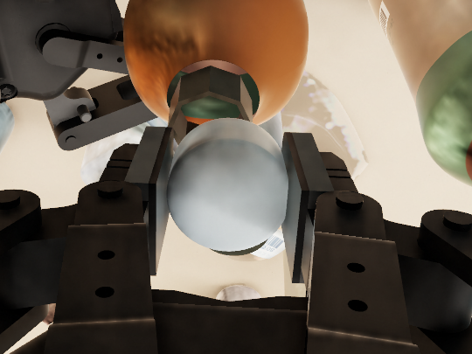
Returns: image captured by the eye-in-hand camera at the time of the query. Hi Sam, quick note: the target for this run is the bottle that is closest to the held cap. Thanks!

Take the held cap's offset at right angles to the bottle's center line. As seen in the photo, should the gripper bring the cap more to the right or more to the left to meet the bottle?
It should bring it more to the left.

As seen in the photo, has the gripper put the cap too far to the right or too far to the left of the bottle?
It has put it too far to the right.

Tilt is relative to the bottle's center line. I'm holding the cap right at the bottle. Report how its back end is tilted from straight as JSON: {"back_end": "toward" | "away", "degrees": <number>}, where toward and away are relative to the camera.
{"back_end": "toward", "degrees": 17}

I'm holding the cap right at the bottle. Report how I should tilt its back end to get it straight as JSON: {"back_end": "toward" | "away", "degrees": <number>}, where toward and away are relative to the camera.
{"back_end": "away", "degrees": 17}
